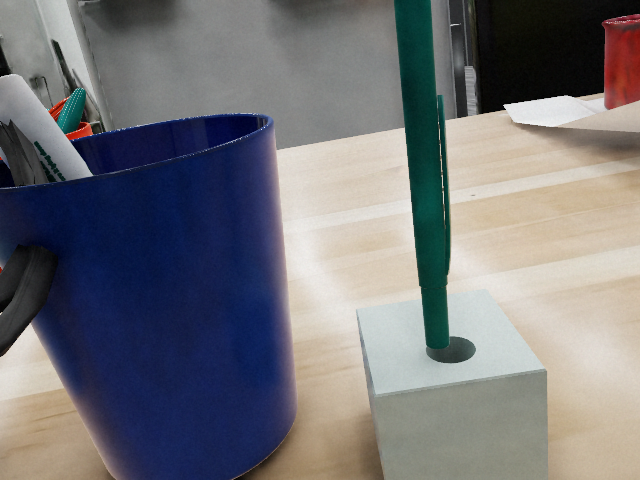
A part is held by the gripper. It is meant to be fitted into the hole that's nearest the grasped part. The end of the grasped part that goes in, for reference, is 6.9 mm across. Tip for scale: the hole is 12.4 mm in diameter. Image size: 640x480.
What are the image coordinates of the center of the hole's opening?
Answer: (450, 349)

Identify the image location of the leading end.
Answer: (437, 345)

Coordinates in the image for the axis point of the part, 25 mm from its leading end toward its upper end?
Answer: (431, 249)

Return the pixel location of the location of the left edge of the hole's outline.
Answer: (425, 350)

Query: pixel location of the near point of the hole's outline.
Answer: (452, 363)

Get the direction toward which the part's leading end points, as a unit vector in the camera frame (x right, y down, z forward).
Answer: [0.11, 0.97, 0.20]

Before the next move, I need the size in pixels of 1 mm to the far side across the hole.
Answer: 2.2

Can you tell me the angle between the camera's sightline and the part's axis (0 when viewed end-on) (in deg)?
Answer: 67°

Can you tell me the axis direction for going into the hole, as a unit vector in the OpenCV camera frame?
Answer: [0.15, 0.92, 0.35]

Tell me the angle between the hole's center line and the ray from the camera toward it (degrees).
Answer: 57°

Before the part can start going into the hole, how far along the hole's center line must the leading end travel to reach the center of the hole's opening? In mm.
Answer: 2 mm

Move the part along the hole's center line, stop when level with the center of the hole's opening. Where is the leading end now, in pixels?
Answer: (438, 351)

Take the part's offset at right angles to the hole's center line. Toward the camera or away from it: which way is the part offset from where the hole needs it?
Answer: Toward

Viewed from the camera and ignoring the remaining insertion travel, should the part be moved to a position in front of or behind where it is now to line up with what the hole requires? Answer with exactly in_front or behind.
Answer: behind

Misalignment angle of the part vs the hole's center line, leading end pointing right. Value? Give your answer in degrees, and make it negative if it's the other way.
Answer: -1

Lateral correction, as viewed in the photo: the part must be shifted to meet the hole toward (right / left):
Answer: Right

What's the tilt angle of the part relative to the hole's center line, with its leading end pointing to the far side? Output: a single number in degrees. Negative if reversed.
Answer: -10
